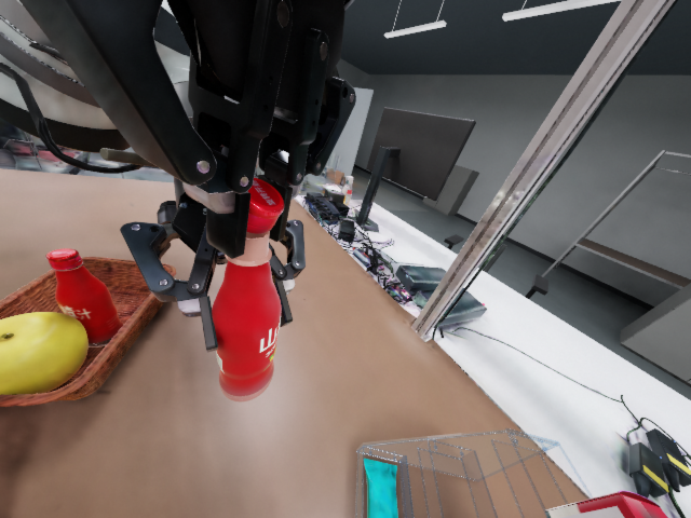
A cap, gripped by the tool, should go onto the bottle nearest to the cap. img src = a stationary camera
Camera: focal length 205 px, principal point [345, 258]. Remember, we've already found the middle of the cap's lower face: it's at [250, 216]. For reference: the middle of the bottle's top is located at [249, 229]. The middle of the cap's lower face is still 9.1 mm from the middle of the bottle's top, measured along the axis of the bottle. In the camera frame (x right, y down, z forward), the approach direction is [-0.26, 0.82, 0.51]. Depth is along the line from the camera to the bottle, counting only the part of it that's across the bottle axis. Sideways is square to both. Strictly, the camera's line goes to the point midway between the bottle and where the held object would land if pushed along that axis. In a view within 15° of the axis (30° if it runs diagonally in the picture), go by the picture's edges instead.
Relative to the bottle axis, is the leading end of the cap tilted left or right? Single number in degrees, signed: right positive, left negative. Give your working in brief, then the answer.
Leading end at [250, 216]
10 mm back along its center line: [256, 204]
If it were straight, that would be at [250, 200]
The difference has a component of 5.7 px right
At about 1.9 px/mm, that's 5.7 / 1.9 = 3.0 mm
Its tail end leans asin(3.0 / 10) = 17° that way, so its leading end points left
Answer: -17

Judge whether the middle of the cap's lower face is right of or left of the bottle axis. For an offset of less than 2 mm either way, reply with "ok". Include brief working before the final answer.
Leading end at [250, 216], bottle at [249, 229]
Gap along the axis ≈ 9.1 mm
Pushed straight on, it lands at [250, 229]
Its miss has a component of 0.3 px right
Scale that way ≈ 1.75 px/mm
Offset = 0.3 / 1.75 = 0.2 mm
Answer: ok

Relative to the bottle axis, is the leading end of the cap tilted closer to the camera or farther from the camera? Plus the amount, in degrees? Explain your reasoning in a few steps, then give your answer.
Leading end at [250, 216]
10 mm back along its center line: [256, 204]
If it were straight, that would be at [250, 200]
The difference has a component of 2.0 px closer to the camera
At about 0.63 px/mm, that's 2.0 / 0.63 = 3.2 mm
Its tail end leans asin(3.2 / 10) = 19° that way, so its leading end points farther from the camera
Answer: Farther, 19°

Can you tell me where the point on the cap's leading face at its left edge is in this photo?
[224, 207]

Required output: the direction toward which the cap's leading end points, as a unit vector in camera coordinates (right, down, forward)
[-0.62, 0.55, 0.57]

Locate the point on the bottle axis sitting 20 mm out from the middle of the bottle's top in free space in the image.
[250, 198]
